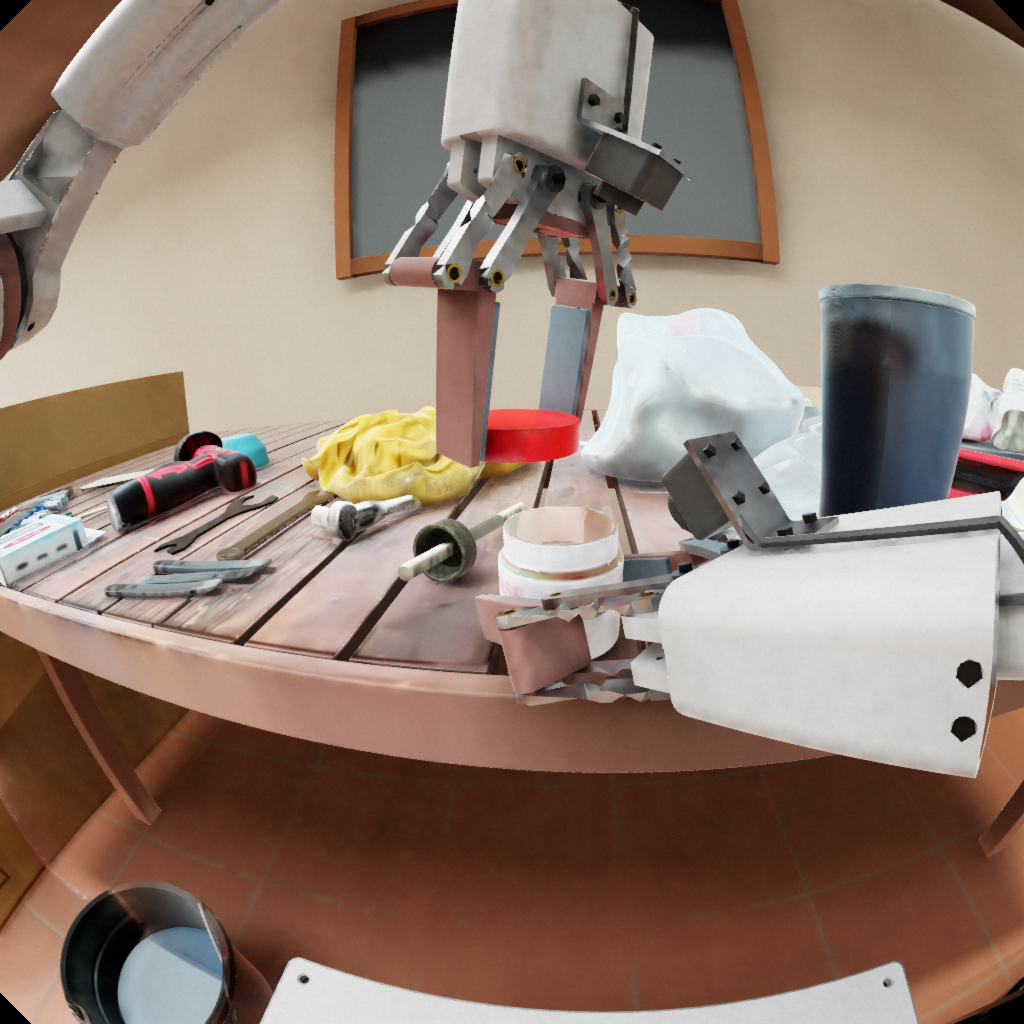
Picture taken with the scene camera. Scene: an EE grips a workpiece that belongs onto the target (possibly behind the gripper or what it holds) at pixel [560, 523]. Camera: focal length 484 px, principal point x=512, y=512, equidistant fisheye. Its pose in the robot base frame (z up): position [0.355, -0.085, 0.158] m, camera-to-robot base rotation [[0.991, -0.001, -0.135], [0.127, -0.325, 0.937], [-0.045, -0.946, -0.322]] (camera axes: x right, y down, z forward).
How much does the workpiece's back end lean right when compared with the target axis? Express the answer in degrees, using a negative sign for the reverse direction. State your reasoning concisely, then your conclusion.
Bottom at x=514, y=446
10 mm back along its center line: x=514, y=423
If it were straight, that would be at x=513, y=423
The difference has a component of 1.0 px right
At about 2.36 px/mm, that's 1.0 / 2.36 = 0.4 mm
Its back end leans asin(0.4 / 10) = 2° that way, so its bottom points left
So: 2

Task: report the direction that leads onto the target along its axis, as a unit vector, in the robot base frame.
[0.00, 0.00, -1.00]

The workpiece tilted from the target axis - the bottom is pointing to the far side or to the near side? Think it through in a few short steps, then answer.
If it were straight, the workpiece would be seen about 79° from end-on
It's seen about 77° from end-on
Its back end leans 79 - 77 = 2° to the near side, so its bottom points to the far side
So: Far side

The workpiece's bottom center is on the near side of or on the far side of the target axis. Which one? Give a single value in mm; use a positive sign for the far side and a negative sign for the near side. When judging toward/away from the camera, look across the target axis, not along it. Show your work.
Bottom at x=514, y=446, target at x=560, y=523
Gap along the axis ≈ 34.5 mm
Pushed straight on, it lands at x=517, y=522
Its miss has a component of 2.2 px to the far side
Scale that way ≈ 0.78 px/mm
Offset = 2.2 / 0.78 = 2.8 mm
So: 2.8

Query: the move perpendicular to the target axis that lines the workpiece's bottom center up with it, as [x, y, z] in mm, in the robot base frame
[19.3, -1.2, 0.0]

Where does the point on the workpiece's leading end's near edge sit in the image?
x=511, y=463

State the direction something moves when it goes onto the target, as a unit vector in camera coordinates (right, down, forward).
[0.05, 0.95, 0.32]

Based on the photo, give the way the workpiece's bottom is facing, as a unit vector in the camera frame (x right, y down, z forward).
[0.01, 0.94, 0.35]
